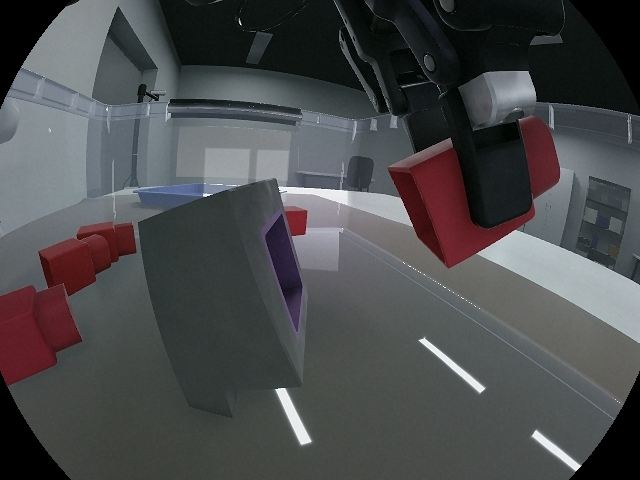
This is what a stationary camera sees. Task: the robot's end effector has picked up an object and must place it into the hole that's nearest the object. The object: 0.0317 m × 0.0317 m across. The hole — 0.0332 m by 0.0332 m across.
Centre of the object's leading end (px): (415, 211)
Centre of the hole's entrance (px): (288, 267)
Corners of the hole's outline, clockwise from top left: (282, 212), (302, 285), (297, 334), (264, 236)
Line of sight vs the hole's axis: 78 degrees
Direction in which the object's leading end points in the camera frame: [-0.88, 0.44, 0.21]
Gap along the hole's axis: 45.9 mm
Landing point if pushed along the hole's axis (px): (278, 242)
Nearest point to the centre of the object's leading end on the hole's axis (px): (415, 238)
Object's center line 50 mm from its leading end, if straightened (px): (519, 189)

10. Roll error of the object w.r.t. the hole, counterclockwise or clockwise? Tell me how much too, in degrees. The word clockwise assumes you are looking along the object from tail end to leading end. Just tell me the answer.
Clockwise, 2 degrees

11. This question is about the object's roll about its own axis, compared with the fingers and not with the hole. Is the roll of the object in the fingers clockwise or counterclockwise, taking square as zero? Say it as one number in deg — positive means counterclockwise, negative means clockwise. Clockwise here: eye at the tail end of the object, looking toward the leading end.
-2

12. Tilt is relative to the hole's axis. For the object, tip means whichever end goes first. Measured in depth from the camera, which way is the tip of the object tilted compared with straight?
Away from the camera

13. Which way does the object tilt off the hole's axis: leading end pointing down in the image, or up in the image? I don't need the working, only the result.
Down

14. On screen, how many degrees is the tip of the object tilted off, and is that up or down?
13°, down

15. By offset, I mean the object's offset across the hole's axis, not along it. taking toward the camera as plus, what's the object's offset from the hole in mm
+6.6 mm

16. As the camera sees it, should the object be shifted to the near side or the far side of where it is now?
the far side
